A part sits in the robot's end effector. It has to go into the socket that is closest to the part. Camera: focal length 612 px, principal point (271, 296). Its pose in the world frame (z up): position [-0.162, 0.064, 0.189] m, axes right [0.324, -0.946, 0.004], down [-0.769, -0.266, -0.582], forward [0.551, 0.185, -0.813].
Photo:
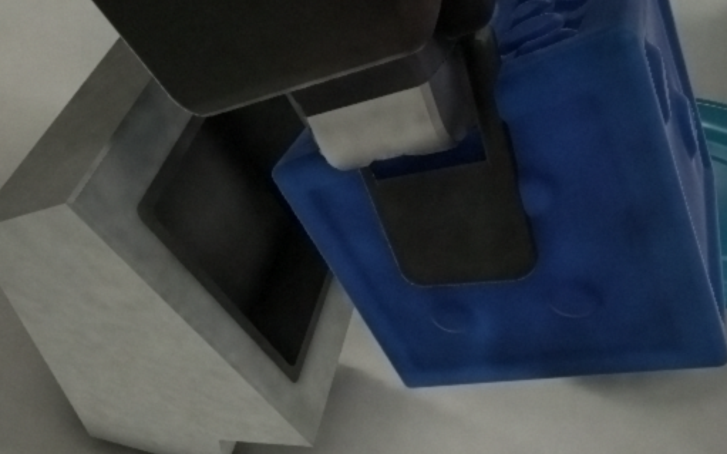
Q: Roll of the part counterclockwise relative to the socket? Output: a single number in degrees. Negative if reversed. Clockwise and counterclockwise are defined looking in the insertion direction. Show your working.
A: Across its leading end, its midline runs from (323, 99) to (437, 305)
Matched to the socket, that would run from (314, 114) to (441, 289)
So it's rolled about 11° clockwise
Answer: -11
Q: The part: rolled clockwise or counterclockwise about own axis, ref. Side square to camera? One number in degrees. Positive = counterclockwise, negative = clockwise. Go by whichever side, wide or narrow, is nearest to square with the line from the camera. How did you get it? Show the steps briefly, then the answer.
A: Across its leading end, its midline runs from (323, 99) to (437, 305)
Square to the camera, that would run from (352, 84) to (417, 334)
So it's rolled about 28° counterclockwise
Answer: 28
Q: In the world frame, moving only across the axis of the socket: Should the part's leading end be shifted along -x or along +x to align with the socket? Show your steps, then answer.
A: Move down in the image ≈ -5.1 mm, along [-0.62, -0.42, -0.66]
Move farther from the camera ≈ 0.2 mm, along [0.78, -0.33, -0.53]
x: -5.1 × -0.62 + 0.2 × 0.78 = 3.3 mm
Answer: +x
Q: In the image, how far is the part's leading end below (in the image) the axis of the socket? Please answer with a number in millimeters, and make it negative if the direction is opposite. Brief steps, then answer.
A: Leading end at (385, 211), socket at (271, 210)
Gap along the axis ≈ 28.9 mm
Pushed straight in, it lands at (274, 231)
Its miss has a component of 21.5 px down in the image
Scale that way ≈ 4.23 px/mm
Offset = 21.5 / 4.23 = 5.1 mm
Answer: 5.1
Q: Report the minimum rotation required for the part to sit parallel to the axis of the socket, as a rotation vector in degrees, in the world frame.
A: [6, 0, 0]
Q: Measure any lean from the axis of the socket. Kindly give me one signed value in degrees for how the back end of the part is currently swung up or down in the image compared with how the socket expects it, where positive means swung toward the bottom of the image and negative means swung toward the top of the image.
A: -5°
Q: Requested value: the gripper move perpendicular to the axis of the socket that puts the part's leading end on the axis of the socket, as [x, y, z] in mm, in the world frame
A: [3.3, 2.1, 3.3]
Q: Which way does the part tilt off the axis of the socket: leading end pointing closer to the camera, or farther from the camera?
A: farther
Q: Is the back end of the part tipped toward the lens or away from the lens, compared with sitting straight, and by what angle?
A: Toward the lens, 4°
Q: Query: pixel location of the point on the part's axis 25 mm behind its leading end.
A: (503, 179)
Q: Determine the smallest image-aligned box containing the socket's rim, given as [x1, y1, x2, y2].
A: [150, 45, 349, 370]
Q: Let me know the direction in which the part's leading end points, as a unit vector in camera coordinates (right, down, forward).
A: [-0.75, 0.15, 0.65]
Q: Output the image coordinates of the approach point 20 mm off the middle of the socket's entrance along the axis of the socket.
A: (344, 195)
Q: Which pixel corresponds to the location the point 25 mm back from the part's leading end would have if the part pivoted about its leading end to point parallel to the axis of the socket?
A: (507, 189)
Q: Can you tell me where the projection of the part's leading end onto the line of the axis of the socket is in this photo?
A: (381, 187)
